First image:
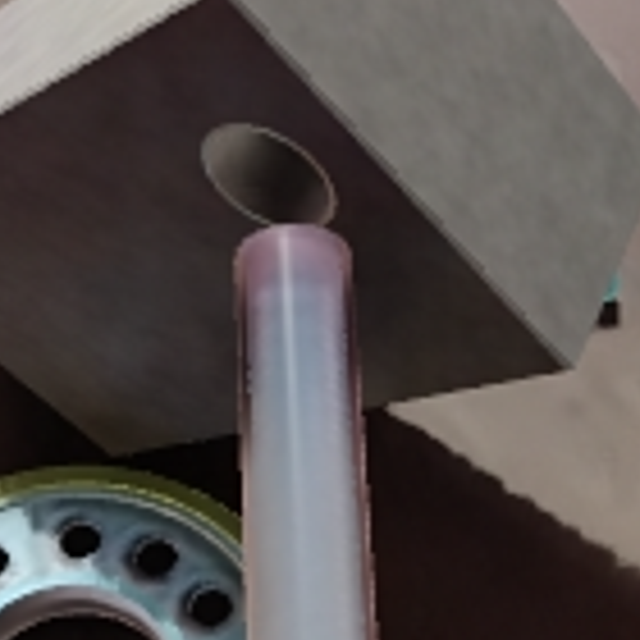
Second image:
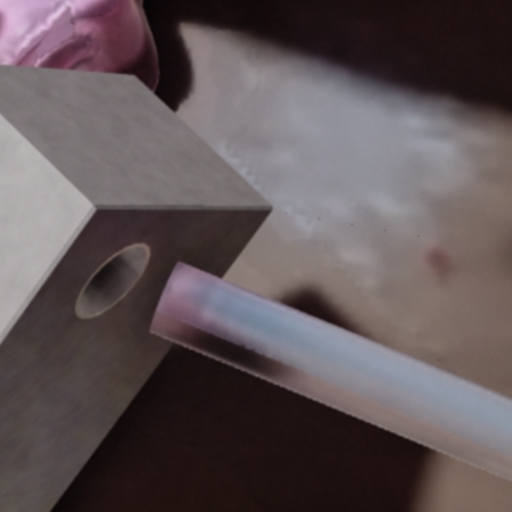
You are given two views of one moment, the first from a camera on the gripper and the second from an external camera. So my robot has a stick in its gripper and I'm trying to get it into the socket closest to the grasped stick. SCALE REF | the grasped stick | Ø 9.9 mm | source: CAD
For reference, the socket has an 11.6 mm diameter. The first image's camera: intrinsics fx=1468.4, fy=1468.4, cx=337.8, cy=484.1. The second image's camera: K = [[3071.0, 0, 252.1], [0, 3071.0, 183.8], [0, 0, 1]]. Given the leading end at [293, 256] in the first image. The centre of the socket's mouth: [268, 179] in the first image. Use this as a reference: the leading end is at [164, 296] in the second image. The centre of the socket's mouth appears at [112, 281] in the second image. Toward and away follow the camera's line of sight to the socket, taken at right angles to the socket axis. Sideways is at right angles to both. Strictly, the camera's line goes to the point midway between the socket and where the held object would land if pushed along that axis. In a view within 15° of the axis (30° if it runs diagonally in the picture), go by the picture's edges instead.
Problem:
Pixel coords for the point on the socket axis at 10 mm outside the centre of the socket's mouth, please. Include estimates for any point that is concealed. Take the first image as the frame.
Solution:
[218, 264]
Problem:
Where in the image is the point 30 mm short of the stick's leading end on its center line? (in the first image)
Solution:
[308, 583]
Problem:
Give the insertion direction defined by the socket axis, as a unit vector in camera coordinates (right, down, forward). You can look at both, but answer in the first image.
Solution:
[0.40, -0.81, 0.44]
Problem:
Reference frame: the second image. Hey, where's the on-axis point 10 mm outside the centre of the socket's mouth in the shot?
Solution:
[164, 331]
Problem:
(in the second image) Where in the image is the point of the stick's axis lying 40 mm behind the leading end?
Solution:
[450, 414]
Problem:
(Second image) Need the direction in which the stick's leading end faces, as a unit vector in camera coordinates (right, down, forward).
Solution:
[-0.92, -0.38, 0.07]
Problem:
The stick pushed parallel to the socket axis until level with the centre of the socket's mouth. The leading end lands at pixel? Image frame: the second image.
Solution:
[138, 271]
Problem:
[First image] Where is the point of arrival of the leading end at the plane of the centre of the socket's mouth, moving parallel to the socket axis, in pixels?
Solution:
[316, 214]
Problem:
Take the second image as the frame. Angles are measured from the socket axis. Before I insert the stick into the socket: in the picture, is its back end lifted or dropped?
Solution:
Lifted
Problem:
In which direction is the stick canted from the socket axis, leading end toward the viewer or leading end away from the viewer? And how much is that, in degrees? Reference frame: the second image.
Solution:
Toward, 16°
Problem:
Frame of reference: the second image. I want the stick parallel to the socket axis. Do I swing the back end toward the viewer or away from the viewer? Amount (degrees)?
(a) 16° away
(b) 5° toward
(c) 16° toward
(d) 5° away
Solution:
c
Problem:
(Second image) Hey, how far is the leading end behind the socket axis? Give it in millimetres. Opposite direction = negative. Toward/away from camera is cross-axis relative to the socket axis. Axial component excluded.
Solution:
4.0
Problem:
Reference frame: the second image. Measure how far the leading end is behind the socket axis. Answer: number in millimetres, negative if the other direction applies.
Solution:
4.0
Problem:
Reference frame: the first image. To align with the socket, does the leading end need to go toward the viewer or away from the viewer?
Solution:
Toward
